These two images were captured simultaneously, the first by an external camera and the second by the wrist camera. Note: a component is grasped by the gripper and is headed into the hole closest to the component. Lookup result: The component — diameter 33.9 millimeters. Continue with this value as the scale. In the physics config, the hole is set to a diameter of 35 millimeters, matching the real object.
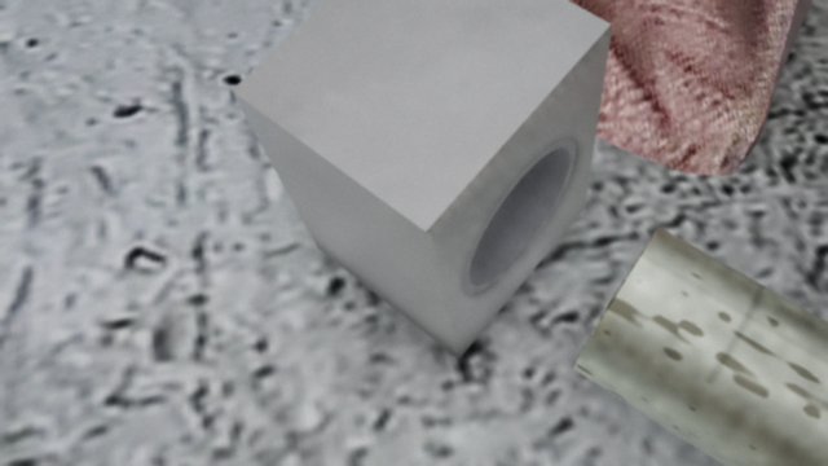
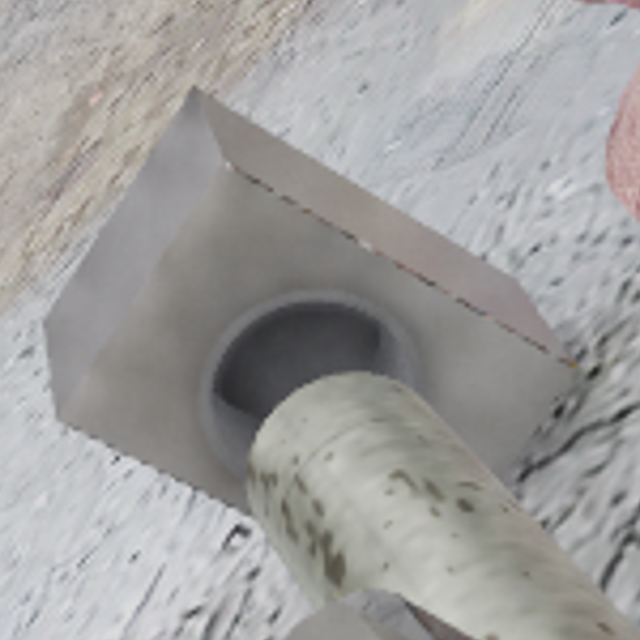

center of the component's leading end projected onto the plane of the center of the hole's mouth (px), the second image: (323, 410)
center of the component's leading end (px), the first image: (615, 297)

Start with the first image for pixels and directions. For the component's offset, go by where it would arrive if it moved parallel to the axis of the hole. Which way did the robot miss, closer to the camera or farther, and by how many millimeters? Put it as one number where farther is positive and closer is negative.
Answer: +2.4 mm

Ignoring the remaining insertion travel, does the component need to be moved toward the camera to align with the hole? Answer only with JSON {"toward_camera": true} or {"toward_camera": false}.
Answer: {"toward_camera": true}

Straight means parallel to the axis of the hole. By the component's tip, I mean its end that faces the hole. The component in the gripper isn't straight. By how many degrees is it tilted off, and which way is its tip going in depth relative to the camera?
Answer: 6°, tip toward the camera

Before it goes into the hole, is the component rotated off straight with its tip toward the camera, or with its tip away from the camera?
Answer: It's rotated with its tip toward the camera.
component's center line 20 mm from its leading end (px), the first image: (703, 350)
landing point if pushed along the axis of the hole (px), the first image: (516, 229)

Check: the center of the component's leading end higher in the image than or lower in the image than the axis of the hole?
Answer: lower
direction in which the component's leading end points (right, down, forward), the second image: [-0.40, -0.33, 0.85]
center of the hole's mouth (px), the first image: (521, 218)
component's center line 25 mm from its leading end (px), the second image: (392, 527)
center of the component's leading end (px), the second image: (347, 469)
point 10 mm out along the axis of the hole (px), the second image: (321, 417)
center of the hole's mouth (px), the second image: (312, 395)
